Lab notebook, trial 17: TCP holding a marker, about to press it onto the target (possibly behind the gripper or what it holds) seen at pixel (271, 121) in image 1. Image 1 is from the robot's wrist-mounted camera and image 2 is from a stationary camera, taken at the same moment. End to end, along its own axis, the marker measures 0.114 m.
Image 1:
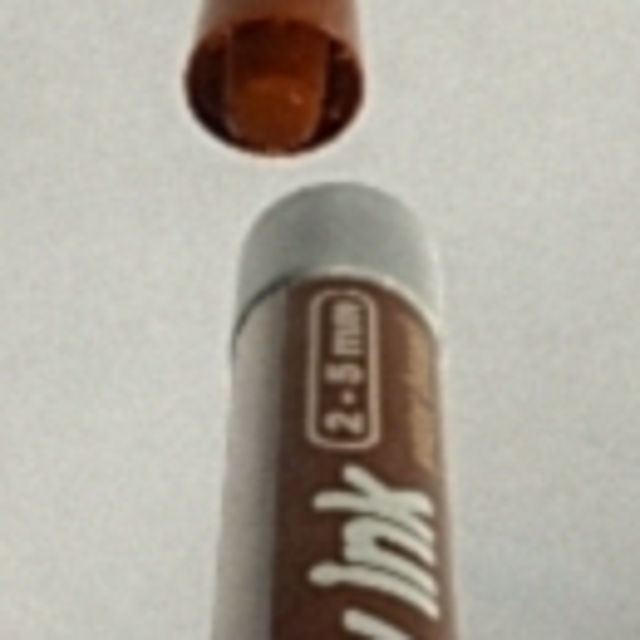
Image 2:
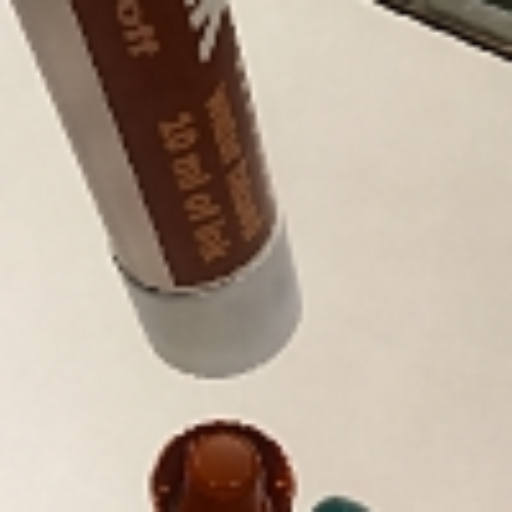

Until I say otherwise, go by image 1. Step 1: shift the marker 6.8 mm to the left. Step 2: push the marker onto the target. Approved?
No. Swing the marker's tail end 13° away from the viewer, pivoting on its leading end. Then make that move, and push it straight on.
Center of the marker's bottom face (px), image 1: (338, 270)
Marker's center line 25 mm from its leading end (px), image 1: (337, 420)
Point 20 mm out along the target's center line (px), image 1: (262, 255)
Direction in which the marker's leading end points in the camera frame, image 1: [-0.02, -0.62, 0.78]
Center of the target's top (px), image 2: (224, 461)
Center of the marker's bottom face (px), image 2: (222, 309)
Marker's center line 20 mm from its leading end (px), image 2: (186, 198)
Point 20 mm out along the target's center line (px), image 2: (232, 371)
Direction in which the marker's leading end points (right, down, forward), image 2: [0.15, 0.62, 0.77]
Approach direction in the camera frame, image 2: [-0.07, 0.64, 0.76]
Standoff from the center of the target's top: 22.0 mm
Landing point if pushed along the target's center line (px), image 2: (215, 412)
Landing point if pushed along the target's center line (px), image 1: (342, 121)
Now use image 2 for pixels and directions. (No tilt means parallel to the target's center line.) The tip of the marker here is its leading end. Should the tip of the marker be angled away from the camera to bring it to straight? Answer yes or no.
no
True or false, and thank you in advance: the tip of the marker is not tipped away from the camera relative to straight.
False
